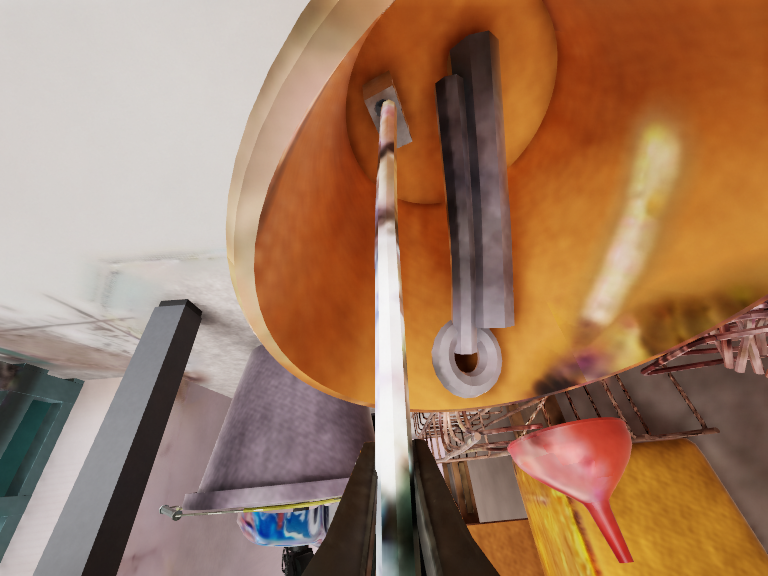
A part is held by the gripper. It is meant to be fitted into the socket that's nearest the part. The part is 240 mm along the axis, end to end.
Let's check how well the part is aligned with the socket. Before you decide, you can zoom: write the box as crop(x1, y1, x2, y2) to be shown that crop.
crop(350, 60, 450, 160)
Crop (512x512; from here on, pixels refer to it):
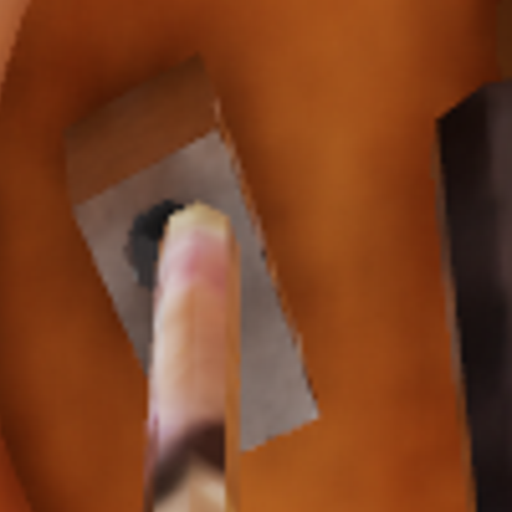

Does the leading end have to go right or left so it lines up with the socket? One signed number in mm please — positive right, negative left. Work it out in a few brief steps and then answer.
Leading end at [198, 247], socket at [168, 249]
Gap along the axis ≈ 1.3 mm
Pushed straight in, it lands at [197, 242]
Its miss has a component of 30.0 px right
Scale that way ≈ 7.76 px/mm
Offset = 30.0 / 7.76 = 3.9 mm
Answer: -3.9

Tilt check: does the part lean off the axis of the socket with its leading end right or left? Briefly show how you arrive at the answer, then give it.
Leading end at [198, 247]
30 mm back along its center line: [202, 371]
If it were straight, that would be at [222, 361]
The difference has a component of 22.0 px left
At about 8.59 px/mm, that's 22.0 / 8.59 = 2.6 mm
Its rear end leans asin(2.6 / 30) = 5° that way, so its leading end points right
Answer: right

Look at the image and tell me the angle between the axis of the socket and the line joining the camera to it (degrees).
22 degrees

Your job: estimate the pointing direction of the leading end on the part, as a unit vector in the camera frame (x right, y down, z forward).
[0.00, -0.85, 0.53]

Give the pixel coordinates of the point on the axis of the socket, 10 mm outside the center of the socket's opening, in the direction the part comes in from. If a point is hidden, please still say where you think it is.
[175, 284]

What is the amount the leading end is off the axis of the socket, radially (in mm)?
3.9 mm
